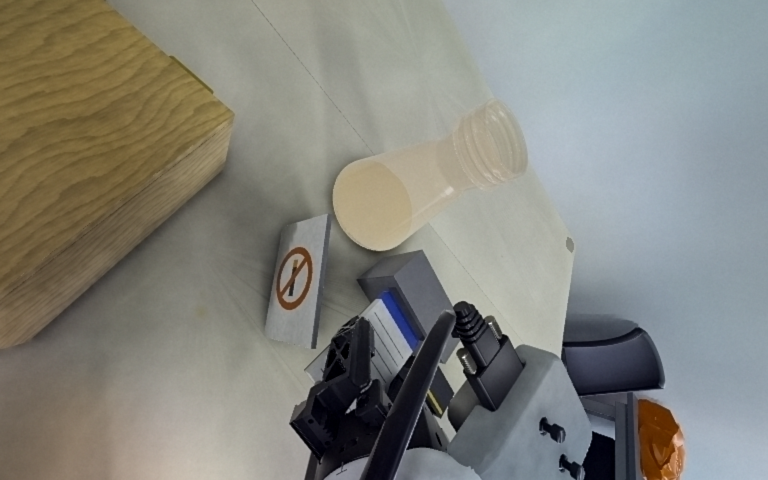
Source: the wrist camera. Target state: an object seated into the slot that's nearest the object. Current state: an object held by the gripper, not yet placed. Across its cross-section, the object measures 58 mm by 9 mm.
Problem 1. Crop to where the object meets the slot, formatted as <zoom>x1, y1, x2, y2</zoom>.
<zoom>350, 260, 450, 360</zoom>
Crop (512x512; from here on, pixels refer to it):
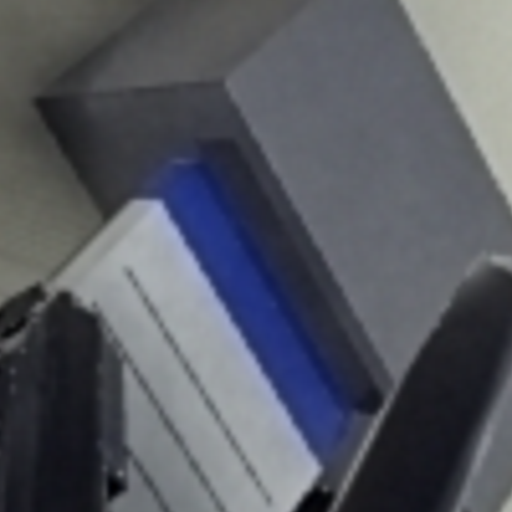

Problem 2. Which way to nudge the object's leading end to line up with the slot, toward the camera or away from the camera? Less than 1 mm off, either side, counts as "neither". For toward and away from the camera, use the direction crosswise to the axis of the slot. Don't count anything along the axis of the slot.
Toward

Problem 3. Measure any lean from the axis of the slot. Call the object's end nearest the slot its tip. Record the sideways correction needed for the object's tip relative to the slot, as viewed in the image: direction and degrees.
Right, 2°

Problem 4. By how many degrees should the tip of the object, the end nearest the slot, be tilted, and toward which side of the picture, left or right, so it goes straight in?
2° to the right

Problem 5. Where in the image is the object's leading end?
[268, 284]

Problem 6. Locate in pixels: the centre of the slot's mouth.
[295, 280]

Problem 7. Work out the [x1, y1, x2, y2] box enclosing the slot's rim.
[194, 139, 396, 420]

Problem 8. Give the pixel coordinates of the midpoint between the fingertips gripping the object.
[135, 449]

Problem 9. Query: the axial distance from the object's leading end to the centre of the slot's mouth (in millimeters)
2.9 mm

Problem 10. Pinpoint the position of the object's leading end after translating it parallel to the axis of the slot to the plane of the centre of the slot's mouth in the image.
[278, 273]
